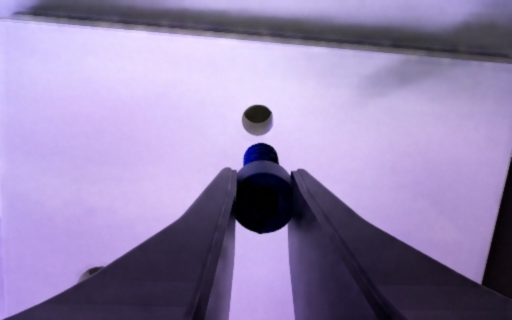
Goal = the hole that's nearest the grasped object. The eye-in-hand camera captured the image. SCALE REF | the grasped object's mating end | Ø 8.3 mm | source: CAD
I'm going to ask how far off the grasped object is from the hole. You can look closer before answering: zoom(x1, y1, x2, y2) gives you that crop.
zoom(210, 80, 350, 220)
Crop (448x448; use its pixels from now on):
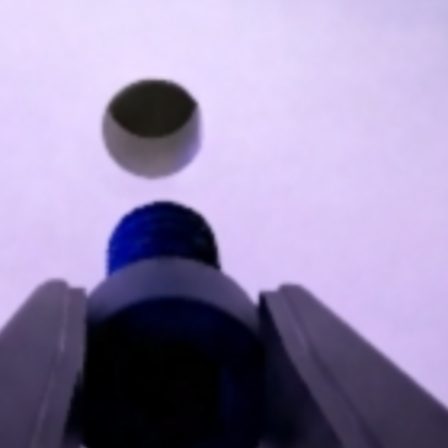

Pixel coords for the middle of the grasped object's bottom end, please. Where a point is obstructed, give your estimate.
[162, 251]

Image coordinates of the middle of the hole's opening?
[153, 128]

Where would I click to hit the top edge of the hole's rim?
[153, 79]

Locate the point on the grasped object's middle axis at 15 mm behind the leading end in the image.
[164, 322]

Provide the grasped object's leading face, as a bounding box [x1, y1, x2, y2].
[106, 198, 217, 303]

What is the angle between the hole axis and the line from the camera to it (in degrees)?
14

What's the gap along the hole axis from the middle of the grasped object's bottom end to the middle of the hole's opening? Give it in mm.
Unclear from nearly end-on: probably 16 to 34 mm. A side view would help.

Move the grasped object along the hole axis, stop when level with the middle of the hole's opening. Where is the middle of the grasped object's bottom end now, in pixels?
[156, 146]

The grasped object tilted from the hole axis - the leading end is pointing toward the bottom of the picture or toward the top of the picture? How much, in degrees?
0°

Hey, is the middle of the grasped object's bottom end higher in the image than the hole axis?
No

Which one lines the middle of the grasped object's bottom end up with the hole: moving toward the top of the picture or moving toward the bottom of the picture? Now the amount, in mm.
1.6 mm up

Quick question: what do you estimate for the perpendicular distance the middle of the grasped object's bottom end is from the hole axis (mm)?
1.6
